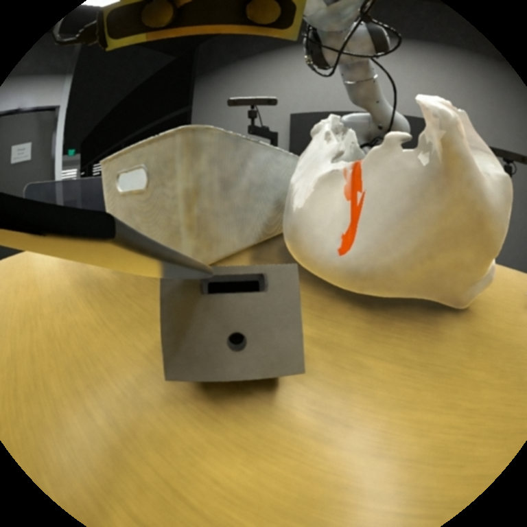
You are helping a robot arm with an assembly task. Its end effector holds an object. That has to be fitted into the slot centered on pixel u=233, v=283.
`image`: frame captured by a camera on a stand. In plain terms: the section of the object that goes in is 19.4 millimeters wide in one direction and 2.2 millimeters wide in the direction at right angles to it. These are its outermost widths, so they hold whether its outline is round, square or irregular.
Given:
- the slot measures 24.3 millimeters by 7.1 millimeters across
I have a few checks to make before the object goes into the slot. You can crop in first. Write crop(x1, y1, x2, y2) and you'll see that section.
crop(100, 110, 330, 340)
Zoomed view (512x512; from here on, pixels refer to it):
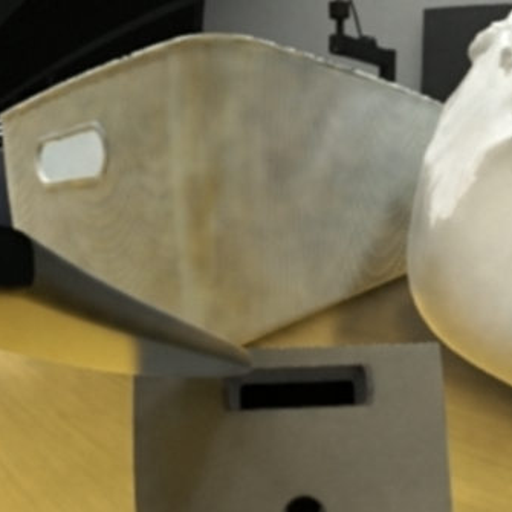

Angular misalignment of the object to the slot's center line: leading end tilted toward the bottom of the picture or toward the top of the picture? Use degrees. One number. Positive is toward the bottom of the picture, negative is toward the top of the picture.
-7

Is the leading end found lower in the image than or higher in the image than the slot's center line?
Higher

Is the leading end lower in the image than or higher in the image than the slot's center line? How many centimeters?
0.20 cm higher

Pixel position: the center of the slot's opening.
[297, 387]

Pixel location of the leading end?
[206, 371]

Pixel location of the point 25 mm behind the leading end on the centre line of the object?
[168, 360]

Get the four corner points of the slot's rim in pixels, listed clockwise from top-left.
[228, 368], [365, 364], [368, 404], [228, 409]

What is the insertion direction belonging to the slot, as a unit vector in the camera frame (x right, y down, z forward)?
[-0.14, 0.23, 0.96]

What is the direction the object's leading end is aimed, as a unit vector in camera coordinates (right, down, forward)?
[-0.13, 0.11, 0.99]

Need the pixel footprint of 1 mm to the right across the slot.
5.7

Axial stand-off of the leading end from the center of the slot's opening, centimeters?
Can't tell exactly from nearly end-on: roughly 0.00 to 0.90 cm. A look from the side would settle it.

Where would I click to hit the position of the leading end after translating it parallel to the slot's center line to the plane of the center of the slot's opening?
[207, 372]

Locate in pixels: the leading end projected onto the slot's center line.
[297, 385]
